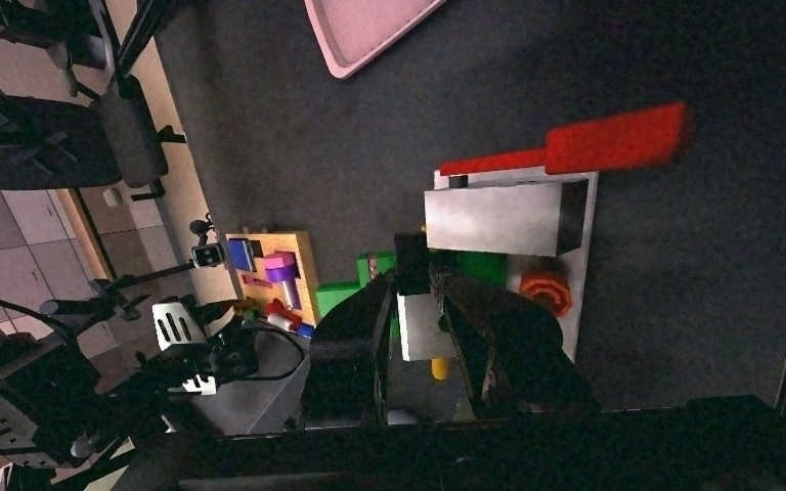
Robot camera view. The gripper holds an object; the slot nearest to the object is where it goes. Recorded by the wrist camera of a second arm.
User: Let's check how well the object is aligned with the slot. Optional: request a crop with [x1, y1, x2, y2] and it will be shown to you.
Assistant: [200, 240, 310, 350]
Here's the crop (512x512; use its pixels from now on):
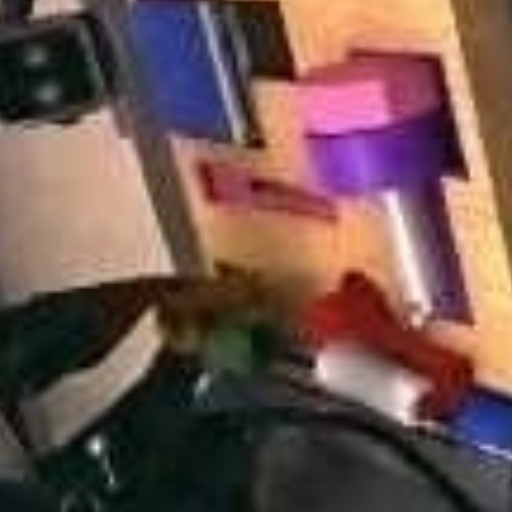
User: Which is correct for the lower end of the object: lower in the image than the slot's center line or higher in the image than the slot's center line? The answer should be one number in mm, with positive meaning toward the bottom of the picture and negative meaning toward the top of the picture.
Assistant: 4.1
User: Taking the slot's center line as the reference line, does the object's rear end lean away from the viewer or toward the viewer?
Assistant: Toward
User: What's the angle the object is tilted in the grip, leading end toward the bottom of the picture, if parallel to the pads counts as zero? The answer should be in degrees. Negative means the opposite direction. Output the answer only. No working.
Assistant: 0
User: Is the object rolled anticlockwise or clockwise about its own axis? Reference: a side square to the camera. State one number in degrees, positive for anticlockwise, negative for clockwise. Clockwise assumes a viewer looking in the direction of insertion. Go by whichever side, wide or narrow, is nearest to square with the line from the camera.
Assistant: -24
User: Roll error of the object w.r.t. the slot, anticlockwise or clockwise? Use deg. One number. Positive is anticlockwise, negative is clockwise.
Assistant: -2
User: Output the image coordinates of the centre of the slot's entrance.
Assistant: [238, 276]
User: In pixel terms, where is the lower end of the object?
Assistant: [237, 287]
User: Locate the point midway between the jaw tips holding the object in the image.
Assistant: [181, 315]
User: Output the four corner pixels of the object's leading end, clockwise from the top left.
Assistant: [206, 275], [264, 284], [268, 300], [210, 290]
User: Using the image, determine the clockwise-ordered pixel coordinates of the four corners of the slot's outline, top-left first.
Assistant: [211, 259], [259, 272], [265, 293], [217, 279]
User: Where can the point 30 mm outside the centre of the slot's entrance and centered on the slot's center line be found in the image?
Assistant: [162, 310]
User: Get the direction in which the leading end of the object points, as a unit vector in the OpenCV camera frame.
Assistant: [0.39, -0.27, 0.88]
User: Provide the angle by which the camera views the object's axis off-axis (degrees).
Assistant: 61
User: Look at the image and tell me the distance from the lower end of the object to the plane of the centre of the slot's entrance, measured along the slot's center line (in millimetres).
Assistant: 4.0
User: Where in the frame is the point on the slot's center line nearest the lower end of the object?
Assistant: [228, 280]
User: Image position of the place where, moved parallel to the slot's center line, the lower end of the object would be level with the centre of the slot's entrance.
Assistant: [246, 283]
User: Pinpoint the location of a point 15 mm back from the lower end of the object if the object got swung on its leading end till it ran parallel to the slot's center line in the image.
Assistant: [199, 304]
